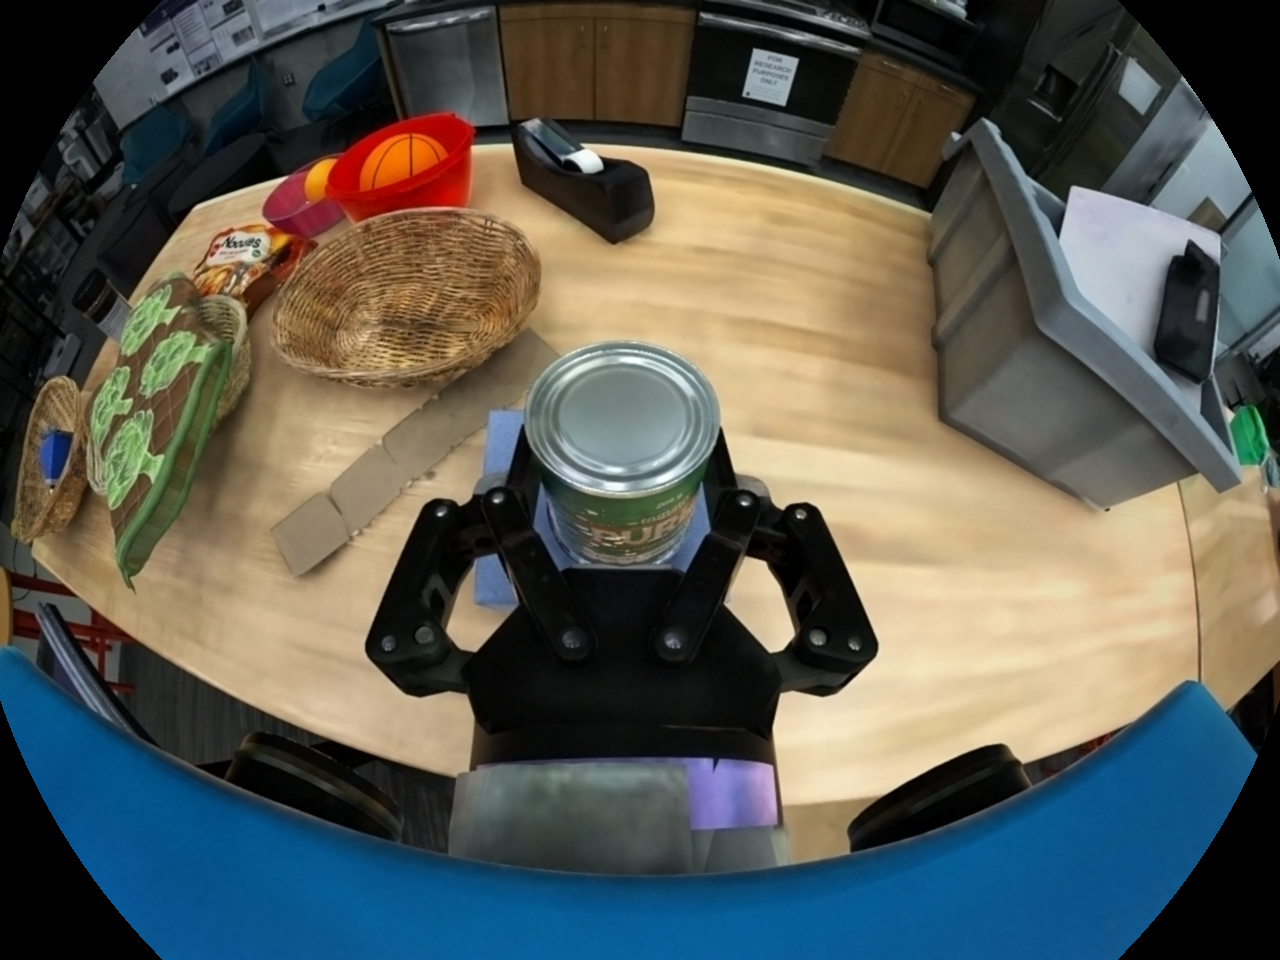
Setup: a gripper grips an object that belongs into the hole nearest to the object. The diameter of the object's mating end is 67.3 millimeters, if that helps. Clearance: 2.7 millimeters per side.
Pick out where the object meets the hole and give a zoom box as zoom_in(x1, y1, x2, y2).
zoom_in(430, 350, 740, 660)
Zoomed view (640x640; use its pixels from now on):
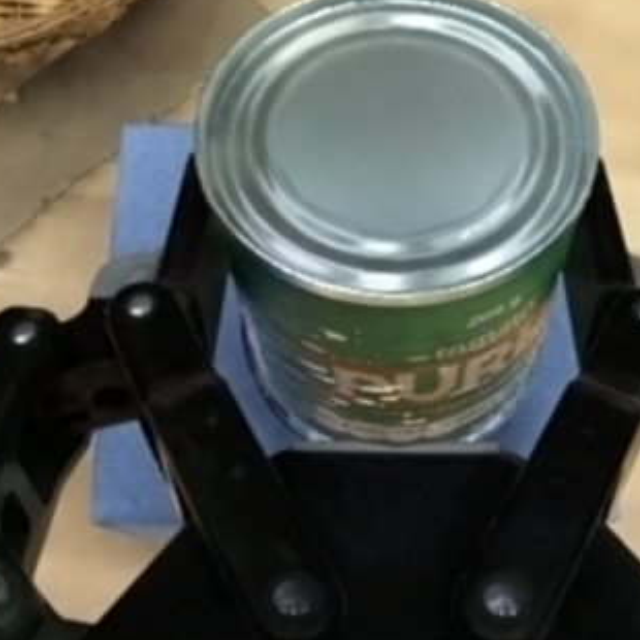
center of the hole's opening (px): [392, 316]
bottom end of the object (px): [395, 327]
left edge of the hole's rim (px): [241, 308]
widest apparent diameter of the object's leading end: 290 px
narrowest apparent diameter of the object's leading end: 257 px
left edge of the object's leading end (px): [250, 321]
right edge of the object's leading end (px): [540, 332]
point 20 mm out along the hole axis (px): [393, 288]
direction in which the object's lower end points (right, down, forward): [-0.04, 0.51, 0.86]
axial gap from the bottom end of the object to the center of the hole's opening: 7 mm
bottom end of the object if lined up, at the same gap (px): [392, 307]
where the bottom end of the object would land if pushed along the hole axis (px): [394, 335]
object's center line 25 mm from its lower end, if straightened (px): [397, 292]

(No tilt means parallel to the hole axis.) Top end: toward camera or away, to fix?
toward

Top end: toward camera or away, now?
away

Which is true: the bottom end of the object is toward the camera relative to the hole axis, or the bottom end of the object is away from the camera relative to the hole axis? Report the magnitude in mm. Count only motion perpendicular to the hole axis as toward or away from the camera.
5 mm toward

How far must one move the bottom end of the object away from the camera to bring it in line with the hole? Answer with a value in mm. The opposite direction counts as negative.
5

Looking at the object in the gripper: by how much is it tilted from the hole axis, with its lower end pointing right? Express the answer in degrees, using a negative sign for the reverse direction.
1.1
